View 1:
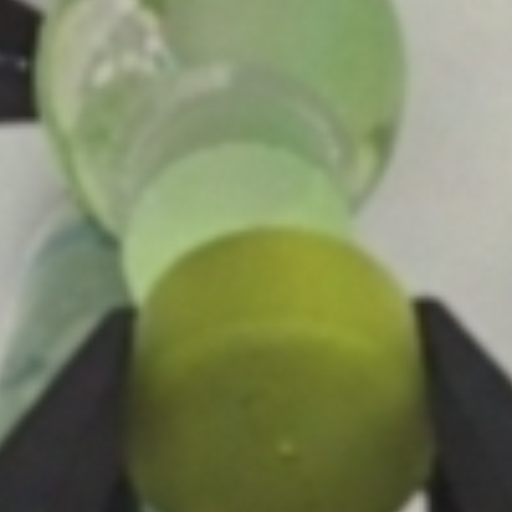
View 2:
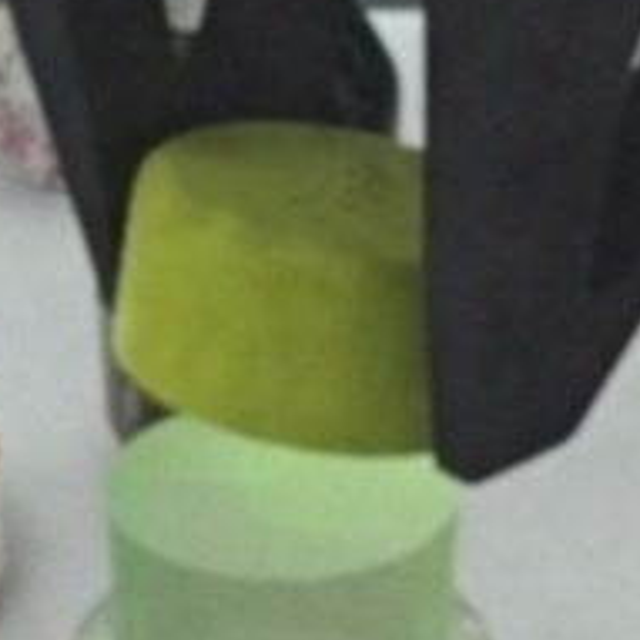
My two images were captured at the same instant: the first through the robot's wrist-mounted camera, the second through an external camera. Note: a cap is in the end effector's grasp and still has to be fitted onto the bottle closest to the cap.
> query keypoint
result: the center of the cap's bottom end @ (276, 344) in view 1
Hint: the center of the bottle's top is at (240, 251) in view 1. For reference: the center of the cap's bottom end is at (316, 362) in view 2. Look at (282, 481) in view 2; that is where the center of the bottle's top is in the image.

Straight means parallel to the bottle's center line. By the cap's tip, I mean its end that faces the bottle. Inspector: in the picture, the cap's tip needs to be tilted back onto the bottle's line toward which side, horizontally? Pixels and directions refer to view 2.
Right

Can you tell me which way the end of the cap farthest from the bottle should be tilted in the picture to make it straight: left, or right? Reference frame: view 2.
Left

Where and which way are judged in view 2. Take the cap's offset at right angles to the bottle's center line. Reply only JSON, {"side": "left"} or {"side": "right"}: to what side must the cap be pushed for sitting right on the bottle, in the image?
{"side": "left"}

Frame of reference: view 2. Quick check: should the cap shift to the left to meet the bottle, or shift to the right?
It should shift to the left.

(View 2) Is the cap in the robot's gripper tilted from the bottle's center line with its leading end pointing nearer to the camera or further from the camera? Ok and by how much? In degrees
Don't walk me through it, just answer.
Nearer, 3.0 degrees

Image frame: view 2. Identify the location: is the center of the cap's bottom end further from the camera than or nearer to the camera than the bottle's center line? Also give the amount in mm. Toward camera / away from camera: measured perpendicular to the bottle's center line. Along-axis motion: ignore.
Further, 7.9 mm
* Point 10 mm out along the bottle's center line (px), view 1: (246, 306)
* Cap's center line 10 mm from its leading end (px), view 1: (277, 423)
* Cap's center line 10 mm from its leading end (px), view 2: (338, 237)
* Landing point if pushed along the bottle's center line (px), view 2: (316, 428)
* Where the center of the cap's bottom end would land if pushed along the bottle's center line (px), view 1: (271, 311)

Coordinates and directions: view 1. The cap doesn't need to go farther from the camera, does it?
No, it doesn't.

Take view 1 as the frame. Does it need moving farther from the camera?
No.
